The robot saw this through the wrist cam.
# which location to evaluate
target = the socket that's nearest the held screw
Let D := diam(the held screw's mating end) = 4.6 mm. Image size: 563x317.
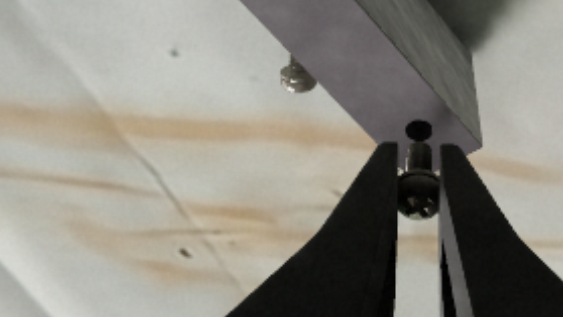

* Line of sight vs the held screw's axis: 40 degrees
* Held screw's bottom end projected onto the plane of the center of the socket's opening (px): (419, 137)
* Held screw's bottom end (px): (419, 149)
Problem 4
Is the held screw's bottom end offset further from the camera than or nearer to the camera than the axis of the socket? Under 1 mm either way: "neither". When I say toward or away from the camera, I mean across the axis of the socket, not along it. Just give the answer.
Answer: Further
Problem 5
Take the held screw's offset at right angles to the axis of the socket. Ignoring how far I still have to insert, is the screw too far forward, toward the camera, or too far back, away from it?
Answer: It's too far back.
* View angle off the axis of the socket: 41 degrees
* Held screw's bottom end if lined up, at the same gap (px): (419, 142)
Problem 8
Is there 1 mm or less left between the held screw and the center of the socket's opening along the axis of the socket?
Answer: No
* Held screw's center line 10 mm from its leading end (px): (418, 187)
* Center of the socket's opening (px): (419, 130)
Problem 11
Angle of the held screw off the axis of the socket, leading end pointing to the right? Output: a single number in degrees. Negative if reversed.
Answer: 1
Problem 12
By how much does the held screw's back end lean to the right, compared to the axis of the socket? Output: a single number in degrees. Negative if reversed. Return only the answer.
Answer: -1
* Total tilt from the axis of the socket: 2 degrees
